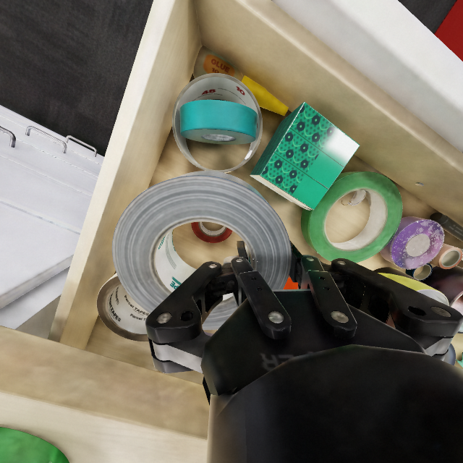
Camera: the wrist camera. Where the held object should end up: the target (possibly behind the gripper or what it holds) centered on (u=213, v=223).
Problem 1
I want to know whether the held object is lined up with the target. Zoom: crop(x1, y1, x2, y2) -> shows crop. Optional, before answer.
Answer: crop(130, 150, 340, 360)
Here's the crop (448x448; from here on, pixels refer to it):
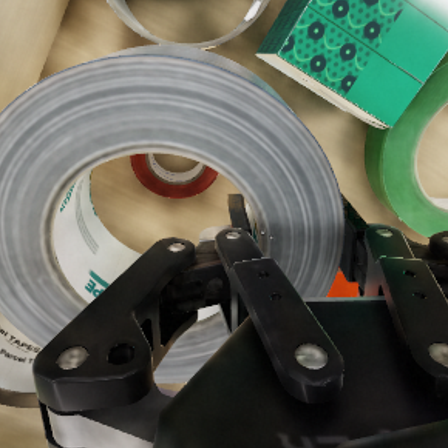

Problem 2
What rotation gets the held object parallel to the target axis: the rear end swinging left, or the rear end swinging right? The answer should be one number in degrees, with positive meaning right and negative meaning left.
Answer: 2

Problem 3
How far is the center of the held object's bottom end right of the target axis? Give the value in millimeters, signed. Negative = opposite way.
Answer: 0

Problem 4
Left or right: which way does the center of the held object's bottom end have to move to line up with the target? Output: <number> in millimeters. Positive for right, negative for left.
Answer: 0

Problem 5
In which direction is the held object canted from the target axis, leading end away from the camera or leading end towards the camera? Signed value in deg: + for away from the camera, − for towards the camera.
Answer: -4

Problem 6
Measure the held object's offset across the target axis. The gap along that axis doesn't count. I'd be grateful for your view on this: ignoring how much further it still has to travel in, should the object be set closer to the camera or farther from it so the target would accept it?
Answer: closer

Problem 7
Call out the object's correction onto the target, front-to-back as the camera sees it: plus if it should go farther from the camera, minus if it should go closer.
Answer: -9 mm
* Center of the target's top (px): (176, 156)
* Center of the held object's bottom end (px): (169, 194)
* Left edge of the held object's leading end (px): (22, 168)
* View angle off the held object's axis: 26°
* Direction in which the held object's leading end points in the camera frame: [-0.01, -0.38, 0.93]

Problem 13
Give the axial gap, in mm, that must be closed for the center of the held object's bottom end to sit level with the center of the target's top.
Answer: Can't tell exactly at this size: roughly 18 to 41 mm. A closer look would settle it.
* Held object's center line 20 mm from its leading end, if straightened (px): (166, 210)
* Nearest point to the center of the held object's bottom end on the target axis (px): (173, 177)
